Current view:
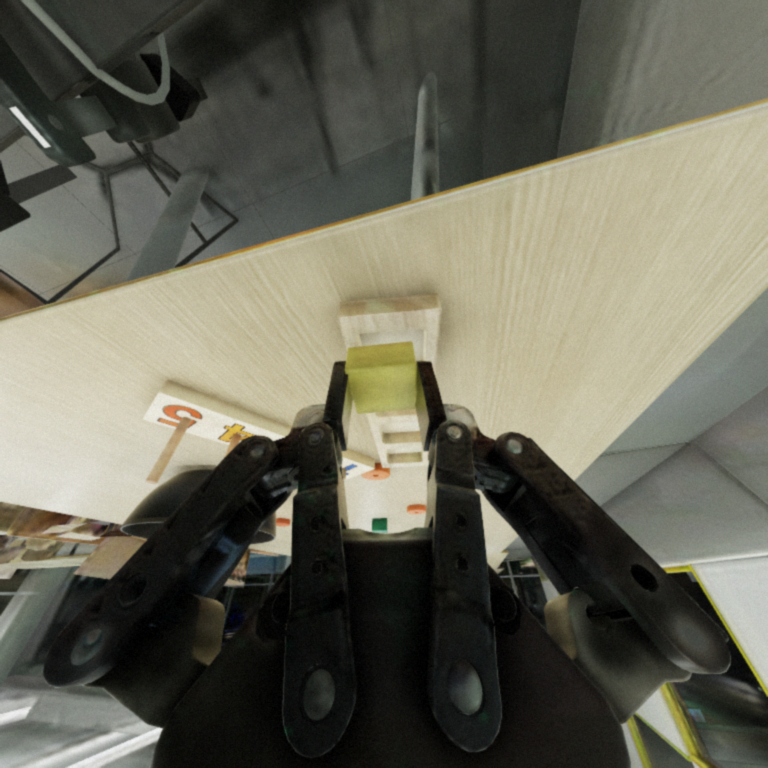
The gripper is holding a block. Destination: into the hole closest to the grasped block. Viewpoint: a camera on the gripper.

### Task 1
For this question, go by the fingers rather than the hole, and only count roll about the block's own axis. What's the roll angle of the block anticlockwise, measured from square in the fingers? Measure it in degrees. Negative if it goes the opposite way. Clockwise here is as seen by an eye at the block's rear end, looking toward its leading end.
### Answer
6.6
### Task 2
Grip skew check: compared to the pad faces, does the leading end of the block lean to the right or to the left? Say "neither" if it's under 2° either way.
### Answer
neither
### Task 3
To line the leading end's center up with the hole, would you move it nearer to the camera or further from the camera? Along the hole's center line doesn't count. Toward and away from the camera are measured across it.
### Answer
further
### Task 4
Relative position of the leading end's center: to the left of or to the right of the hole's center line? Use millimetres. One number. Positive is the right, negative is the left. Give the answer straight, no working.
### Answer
-5.7
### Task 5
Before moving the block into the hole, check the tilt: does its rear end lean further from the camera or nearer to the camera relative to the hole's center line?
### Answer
nearer
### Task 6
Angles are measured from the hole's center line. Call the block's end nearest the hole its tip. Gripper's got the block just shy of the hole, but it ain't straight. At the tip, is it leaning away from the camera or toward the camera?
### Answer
Away
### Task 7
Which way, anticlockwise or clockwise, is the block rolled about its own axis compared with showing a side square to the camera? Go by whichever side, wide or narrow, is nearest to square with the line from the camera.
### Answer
anticlockwise
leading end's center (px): [383, 367]
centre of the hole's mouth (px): [393, 355]
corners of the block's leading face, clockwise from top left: [347, 346], [412, 339], [414, 385], [358, 390]
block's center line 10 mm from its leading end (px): [383, 381]
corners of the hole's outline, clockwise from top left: [354, 334], [427, 328], [425, 373], [365, 378]
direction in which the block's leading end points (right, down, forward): [-0.02, -0.71, 0.71]
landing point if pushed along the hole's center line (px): [382, 338]
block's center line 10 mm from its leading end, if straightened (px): [383, 382]
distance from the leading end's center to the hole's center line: 15.1 mm
